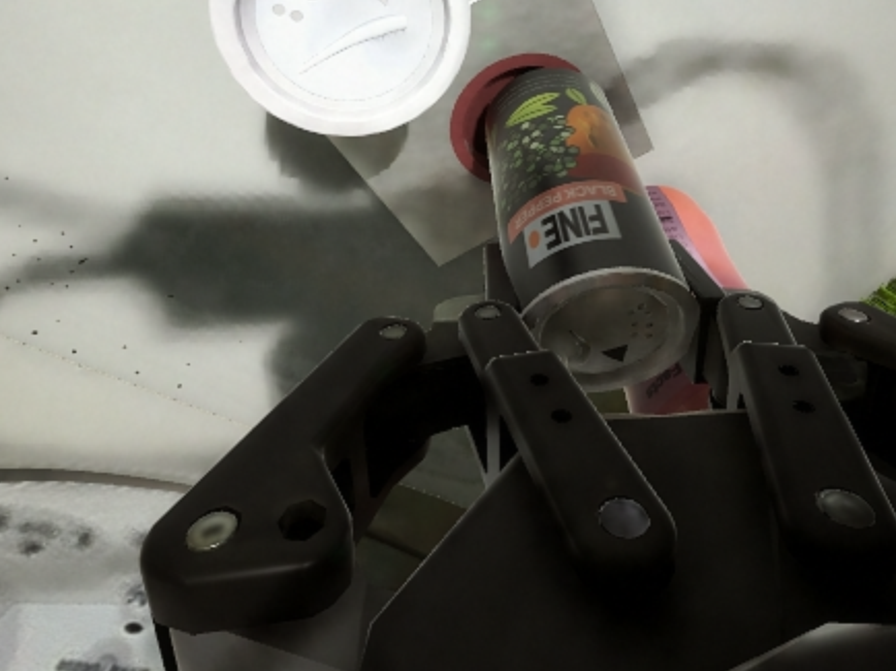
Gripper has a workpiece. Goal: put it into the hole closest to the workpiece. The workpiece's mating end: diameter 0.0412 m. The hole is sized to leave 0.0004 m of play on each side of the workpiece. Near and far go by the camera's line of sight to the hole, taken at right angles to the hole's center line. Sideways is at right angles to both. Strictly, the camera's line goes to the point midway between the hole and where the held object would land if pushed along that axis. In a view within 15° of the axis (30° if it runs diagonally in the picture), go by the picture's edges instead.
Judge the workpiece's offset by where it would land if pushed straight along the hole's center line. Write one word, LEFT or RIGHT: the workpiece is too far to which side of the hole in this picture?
RIGHT

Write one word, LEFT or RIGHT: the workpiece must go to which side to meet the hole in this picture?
LEFT

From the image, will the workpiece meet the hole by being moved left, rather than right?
Yes

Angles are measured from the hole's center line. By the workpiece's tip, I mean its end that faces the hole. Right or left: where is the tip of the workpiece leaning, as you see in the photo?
right
